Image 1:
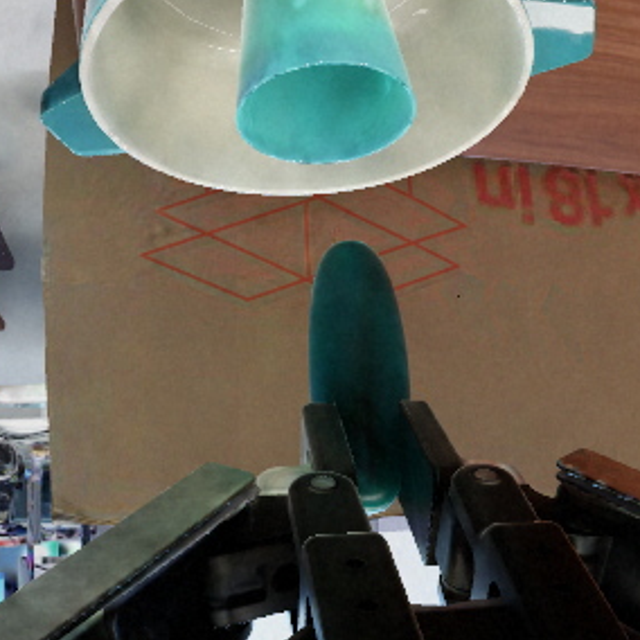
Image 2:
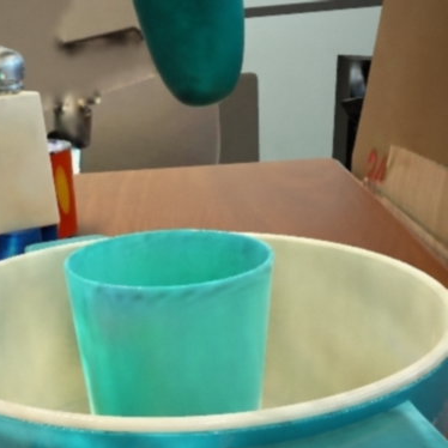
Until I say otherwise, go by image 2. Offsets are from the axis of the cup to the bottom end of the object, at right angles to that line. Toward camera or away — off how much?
5.2 mm away from the camera.
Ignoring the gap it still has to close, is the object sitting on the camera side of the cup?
No
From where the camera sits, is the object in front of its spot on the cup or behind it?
behind
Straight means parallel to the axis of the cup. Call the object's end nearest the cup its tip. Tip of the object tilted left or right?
Right
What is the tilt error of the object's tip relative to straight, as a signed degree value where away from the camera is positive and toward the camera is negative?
+4°
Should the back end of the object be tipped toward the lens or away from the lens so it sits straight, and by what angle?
Away from the lens, 4°
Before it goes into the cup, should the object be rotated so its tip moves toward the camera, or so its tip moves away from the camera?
It should be rotated so its tip moves toward the camera.
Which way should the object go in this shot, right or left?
It should go left.
